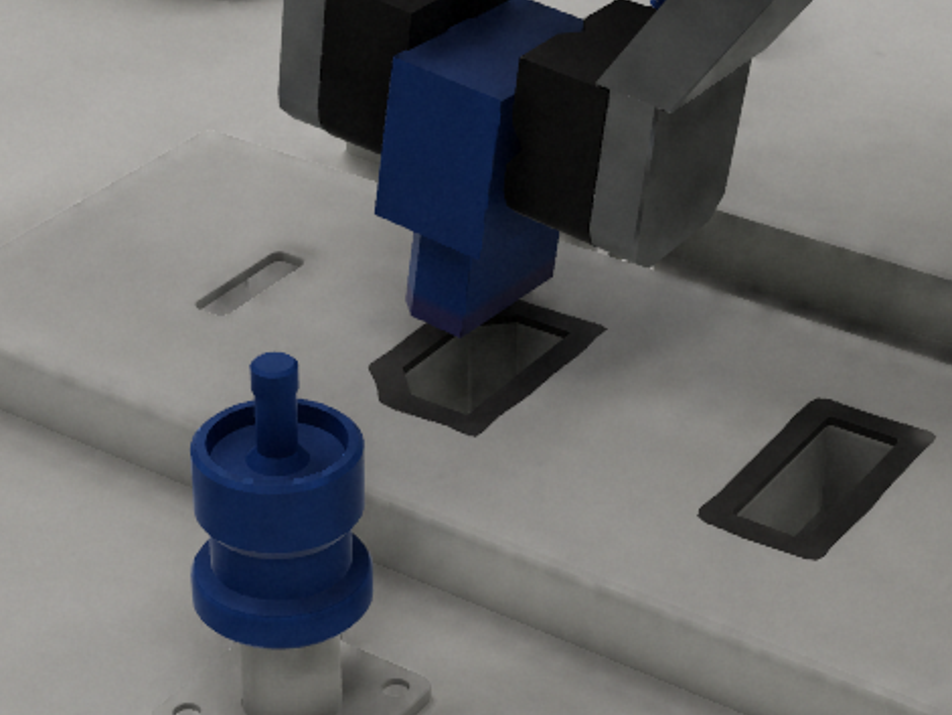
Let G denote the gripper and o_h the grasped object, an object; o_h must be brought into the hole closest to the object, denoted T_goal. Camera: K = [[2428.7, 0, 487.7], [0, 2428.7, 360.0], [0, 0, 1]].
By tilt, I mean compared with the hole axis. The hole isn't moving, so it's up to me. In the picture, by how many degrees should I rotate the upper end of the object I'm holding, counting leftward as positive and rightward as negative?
7°

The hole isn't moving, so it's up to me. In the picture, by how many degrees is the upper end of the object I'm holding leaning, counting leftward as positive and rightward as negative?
-7°

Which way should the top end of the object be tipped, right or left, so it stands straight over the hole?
It should be tipped left.

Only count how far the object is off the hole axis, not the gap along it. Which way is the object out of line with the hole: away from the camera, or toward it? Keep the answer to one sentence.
It is out of line away from the camera.

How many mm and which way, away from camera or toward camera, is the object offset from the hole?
6 mm away from the camera.
